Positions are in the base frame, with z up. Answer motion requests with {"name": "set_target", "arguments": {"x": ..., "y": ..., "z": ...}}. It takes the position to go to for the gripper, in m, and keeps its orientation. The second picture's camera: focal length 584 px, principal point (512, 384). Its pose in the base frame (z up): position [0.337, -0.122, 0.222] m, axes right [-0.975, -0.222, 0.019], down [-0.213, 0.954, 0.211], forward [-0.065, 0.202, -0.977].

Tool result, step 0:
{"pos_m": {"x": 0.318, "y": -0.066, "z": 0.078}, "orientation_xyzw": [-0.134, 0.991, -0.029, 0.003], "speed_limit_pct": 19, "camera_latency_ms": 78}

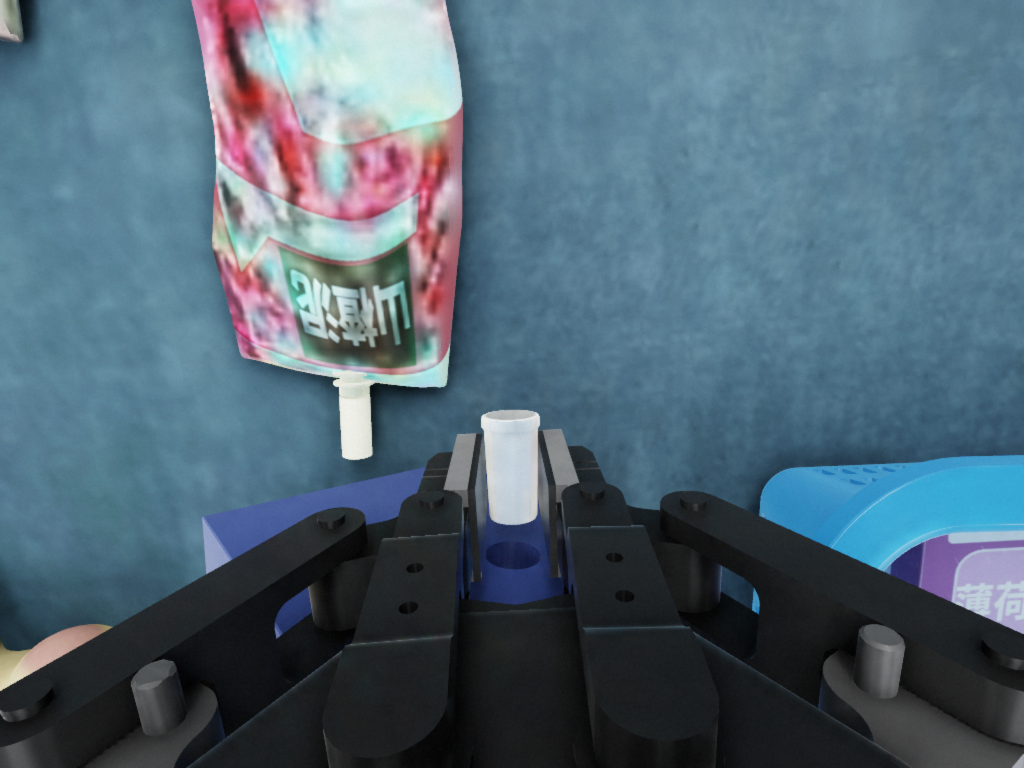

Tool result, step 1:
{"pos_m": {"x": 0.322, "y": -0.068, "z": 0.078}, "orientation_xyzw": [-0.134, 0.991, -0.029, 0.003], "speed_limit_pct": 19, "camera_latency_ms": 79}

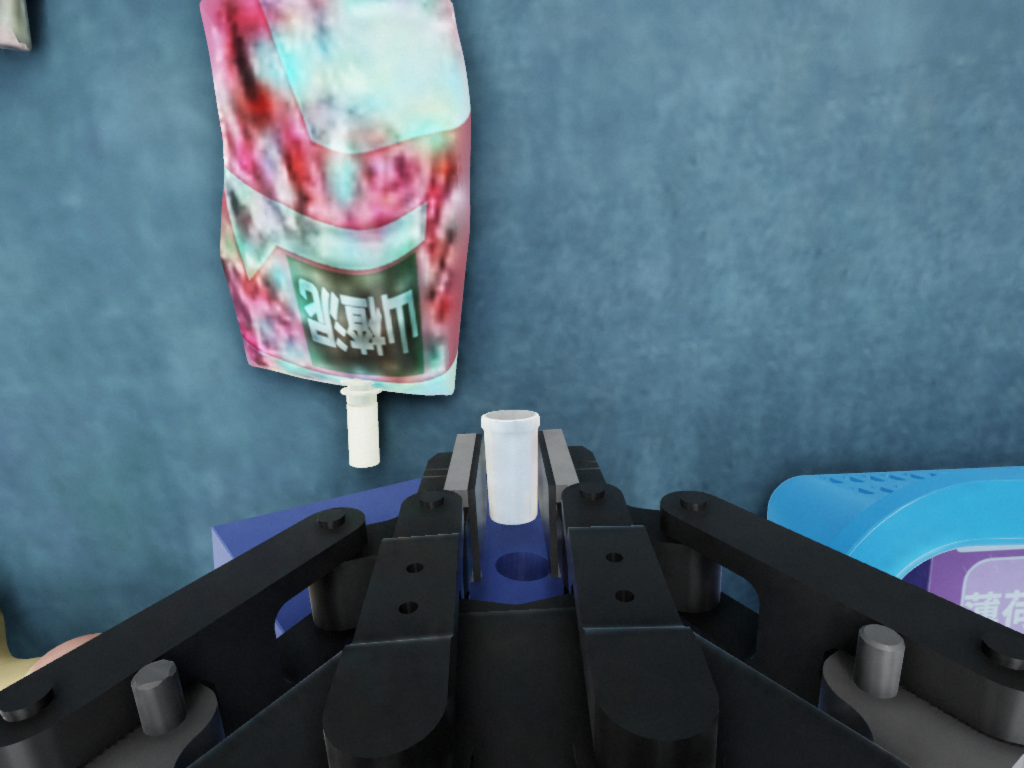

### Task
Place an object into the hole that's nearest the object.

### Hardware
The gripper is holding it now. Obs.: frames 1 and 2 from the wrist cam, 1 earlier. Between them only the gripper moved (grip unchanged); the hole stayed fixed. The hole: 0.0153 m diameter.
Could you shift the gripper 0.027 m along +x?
{"name": "set_target", "arguments": {"x": 0.349, "y": -0.068, "z": 0.078}}
